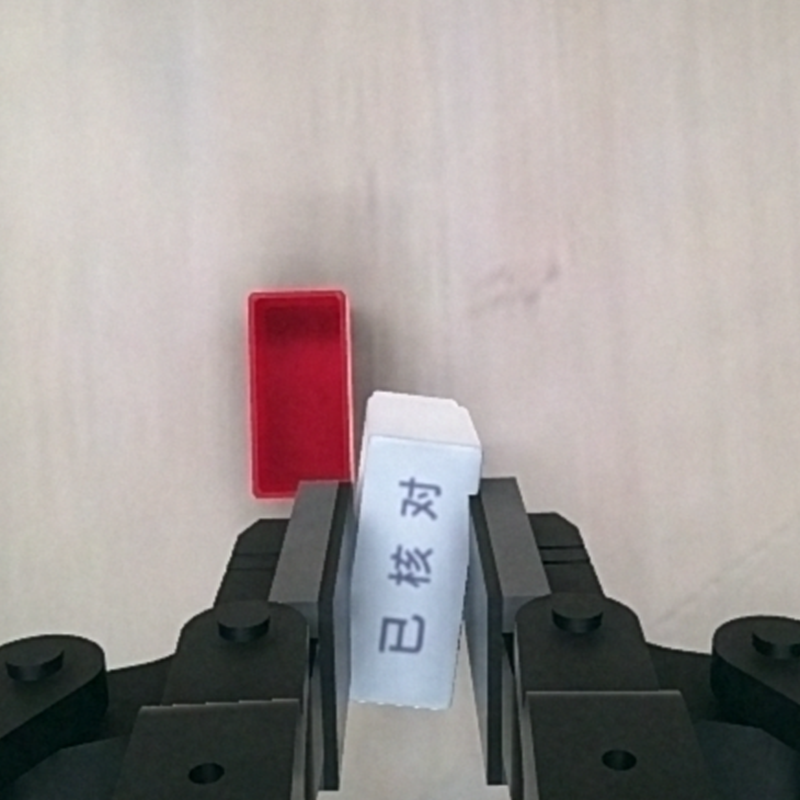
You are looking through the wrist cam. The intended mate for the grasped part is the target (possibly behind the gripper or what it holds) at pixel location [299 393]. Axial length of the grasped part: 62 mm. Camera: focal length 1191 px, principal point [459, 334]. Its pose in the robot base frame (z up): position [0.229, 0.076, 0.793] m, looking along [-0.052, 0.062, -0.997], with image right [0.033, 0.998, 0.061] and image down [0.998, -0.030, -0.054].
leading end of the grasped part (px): [403, 492]
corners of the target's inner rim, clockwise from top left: [252, 297], [340, 295], [345, 490], [257, 493]
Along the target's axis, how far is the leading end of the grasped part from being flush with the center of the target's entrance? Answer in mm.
Can't tell exactly when looking along the axis: probably 0 to 7 mm. A side view would settle it.
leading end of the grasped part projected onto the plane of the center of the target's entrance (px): [402, 490]
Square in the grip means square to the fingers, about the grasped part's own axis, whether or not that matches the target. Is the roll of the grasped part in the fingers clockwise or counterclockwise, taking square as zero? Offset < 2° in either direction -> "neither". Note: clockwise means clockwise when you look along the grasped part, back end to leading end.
clockwise
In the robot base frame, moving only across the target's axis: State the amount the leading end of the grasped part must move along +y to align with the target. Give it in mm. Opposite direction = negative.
-18.1
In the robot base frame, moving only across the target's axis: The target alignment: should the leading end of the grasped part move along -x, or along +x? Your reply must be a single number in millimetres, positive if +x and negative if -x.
-17.9
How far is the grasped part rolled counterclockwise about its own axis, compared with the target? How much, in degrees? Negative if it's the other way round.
-9
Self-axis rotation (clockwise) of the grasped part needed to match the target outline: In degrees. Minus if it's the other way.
-9
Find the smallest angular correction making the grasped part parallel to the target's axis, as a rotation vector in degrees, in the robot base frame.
[0, -5, 0]
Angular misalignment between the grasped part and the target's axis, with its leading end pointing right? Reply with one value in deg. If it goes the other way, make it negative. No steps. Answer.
0
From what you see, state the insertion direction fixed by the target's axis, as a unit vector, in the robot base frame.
[0.00, 0.00, -1.00]
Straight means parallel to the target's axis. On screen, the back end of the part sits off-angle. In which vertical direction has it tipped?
Down
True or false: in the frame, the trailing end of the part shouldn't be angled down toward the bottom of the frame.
True
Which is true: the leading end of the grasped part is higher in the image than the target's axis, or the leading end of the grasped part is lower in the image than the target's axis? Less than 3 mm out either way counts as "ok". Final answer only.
lower
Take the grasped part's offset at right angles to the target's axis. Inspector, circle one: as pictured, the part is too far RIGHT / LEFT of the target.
Right
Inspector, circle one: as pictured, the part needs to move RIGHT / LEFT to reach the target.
Left
